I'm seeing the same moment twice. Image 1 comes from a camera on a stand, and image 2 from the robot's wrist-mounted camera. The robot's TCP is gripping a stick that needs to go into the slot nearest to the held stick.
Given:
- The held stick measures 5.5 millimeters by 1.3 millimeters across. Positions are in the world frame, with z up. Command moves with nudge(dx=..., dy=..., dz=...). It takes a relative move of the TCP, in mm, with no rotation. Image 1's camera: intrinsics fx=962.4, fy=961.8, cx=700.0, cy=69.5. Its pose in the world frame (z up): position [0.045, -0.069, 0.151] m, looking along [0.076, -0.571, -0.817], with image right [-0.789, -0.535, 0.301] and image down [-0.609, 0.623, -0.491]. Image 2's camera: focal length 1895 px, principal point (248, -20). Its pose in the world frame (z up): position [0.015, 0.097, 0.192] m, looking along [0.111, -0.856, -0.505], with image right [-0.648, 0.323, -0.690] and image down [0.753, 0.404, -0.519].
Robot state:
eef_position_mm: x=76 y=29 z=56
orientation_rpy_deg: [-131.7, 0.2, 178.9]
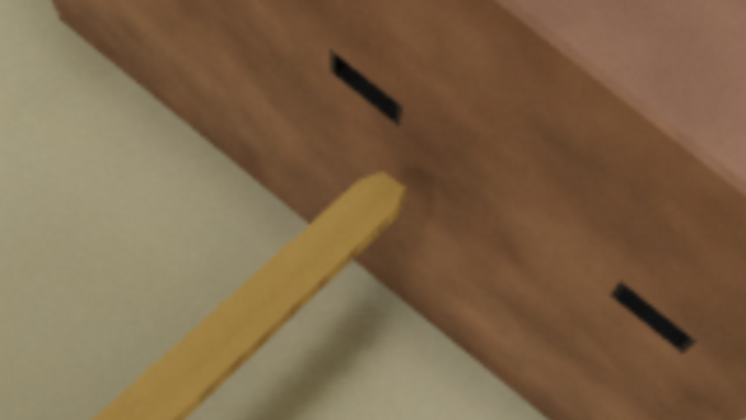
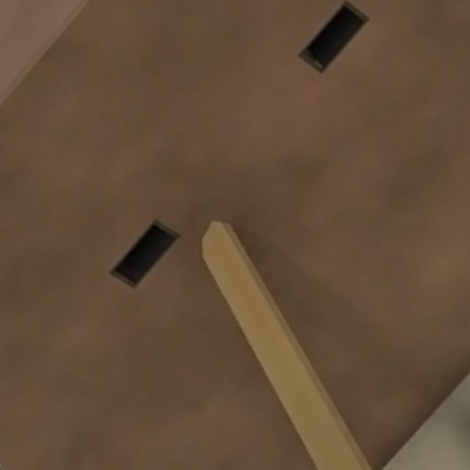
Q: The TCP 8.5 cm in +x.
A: nudge(dx=85, dy=0, dz=0)
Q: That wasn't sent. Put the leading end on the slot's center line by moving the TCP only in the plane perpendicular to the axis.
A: nudge(dx=9, dy=0, dz=2)
